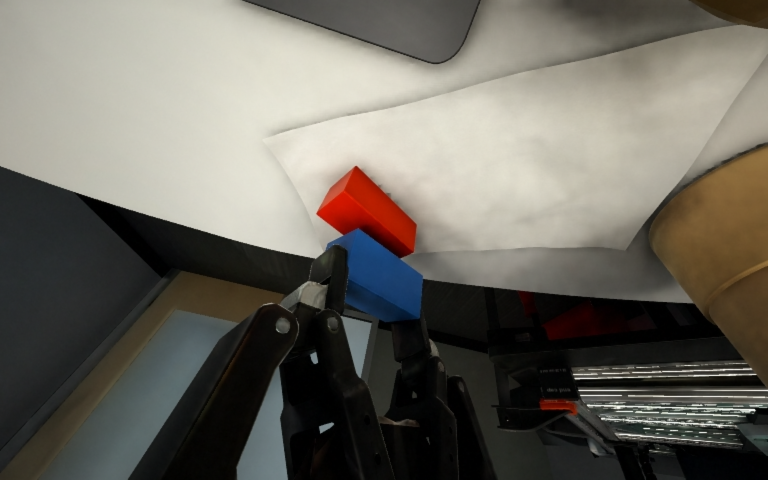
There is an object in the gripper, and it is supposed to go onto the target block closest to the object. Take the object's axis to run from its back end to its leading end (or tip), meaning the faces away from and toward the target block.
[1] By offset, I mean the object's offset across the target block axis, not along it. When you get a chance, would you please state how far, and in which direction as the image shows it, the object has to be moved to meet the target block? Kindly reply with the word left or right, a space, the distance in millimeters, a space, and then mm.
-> left 10.7 mm
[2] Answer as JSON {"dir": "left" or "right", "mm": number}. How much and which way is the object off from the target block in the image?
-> {"dir": "right", "mm": 10.7}
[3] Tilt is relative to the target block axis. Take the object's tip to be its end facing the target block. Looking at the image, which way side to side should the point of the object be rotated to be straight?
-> Right
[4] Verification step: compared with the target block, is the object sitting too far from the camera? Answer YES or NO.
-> YES
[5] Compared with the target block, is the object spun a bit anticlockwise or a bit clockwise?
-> clockwise
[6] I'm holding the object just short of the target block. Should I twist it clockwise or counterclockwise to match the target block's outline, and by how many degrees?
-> Counterclockwise, 2 degrees.
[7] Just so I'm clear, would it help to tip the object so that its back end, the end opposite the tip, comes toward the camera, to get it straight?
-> Yes
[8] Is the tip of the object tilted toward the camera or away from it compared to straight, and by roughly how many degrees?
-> Toward the camera, 7°
